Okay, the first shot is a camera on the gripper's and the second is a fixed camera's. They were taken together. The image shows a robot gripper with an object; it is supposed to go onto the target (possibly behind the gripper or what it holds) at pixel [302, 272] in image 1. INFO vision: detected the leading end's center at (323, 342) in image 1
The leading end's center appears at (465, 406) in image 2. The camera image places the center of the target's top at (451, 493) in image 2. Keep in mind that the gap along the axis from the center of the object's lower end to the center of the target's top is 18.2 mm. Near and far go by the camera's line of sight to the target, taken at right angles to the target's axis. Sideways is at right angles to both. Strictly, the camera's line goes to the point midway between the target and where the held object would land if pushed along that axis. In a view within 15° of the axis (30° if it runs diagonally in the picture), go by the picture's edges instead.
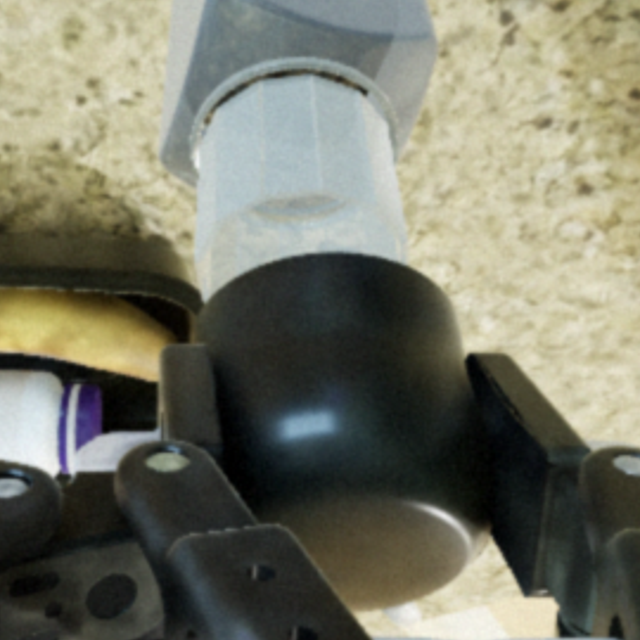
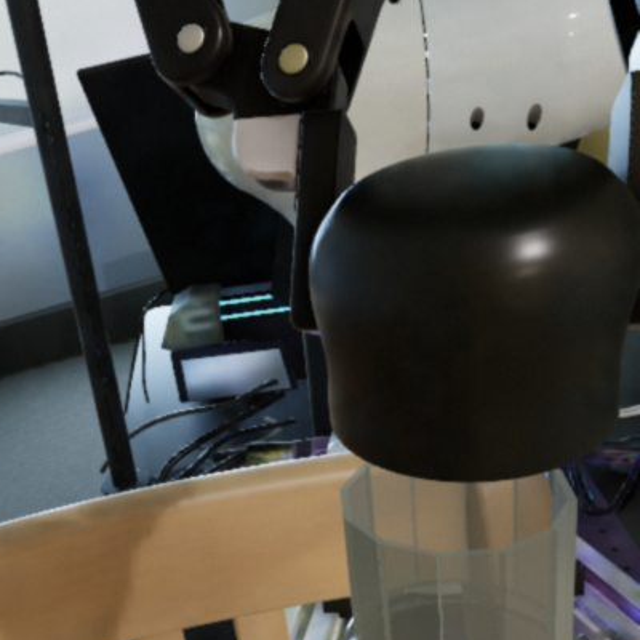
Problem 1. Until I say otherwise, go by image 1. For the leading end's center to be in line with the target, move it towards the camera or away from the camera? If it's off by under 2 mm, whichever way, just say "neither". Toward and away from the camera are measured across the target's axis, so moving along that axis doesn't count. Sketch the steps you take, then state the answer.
Image 1: leading end at (323, 342), target at (302, 272)
Image 2: leading end at (465, 406), target at (451, 493)
Let g be the gap along the axis, d the offset away from image 1's camera, and s the offset to the right in image 1
s ≈ 2.9 mm
In image 1 it looks 12.4 mm out along the axis: 0.69 g + 0.72 d - 0.01 s = 12.4
In image 2 it looks 15.6 mm out along the axis: 0.84 g - 0.53 d + 0.06 s = 15.6
Solving: g = 18.2 mm, d = -0.2 mm
Answer: neither
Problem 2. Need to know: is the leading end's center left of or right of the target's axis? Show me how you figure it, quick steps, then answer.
Leading end at (323, 342), target at (302, 272)
Gap along the axis ≈ 18.2 mm
Pushed straight on, it lands at (317, 270)
Its miss has a component of 15.4 px right
Scale that way ≈ 5.36 px/mm
Offset = 15.4 / 5.36 = 2.9 mm
Answer: Right
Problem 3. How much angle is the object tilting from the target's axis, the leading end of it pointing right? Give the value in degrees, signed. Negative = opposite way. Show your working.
Leading end at (323, 342)
30 mm back along its center line: (337, 495)
If it were straight, that would be at (335, 486)
The difference has a component of 1.2 px right
At about 6.54 px/mm, that's 1.2 / 6.54 = 0.2 mm
Its back end leans asin(0.2 / 30) = 0° that way
Answer: 0
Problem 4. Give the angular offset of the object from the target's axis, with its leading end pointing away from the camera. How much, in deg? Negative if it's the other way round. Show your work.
If it were straight, the object would be seen about 48° from end-on
It's seen about 52° from end-on
Its back end leans 52 - 48 = 4° away from the camera, so its leading end points towards the camera
Answer: -4
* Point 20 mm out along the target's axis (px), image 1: (307, 351)
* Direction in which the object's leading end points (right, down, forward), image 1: [0.02, -0.74, 0.67]
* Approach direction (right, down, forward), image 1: [0.04, -0.69, 0.73]
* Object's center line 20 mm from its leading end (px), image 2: (465, 305)
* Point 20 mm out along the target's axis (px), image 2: (448, 399)
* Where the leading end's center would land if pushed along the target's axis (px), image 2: (468, 492)
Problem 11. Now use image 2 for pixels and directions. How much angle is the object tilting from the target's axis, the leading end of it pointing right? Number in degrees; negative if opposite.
-1
